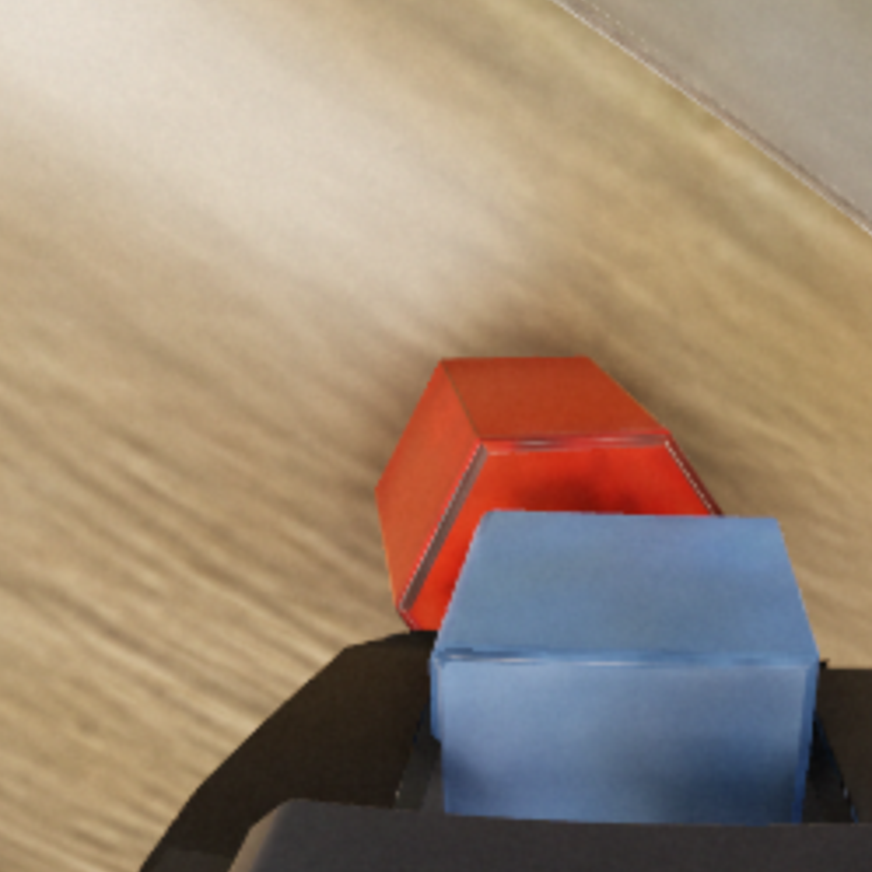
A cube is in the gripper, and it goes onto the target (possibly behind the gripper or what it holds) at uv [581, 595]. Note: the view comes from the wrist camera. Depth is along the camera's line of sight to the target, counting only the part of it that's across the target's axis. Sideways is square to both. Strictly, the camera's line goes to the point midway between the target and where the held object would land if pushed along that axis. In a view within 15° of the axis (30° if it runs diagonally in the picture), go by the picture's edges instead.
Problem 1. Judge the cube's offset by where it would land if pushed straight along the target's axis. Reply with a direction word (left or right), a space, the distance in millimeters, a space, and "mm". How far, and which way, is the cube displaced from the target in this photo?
right 0.8 mm

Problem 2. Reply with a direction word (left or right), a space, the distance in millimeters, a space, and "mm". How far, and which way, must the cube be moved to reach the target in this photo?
left 0.8 mm

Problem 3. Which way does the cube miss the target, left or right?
right

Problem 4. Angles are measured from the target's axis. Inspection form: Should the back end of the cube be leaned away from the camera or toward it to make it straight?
The back end should be leaned 6.5° away from the camera.

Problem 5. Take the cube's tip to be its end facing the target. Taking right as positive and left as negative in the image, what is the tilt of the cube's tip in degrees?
13.3°

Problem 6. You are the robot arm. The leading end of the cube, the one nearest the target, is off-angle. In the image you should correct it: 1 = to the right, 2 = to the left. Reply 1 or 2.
2

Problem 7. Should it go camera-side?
No.

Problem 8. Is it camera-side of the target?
Yes.
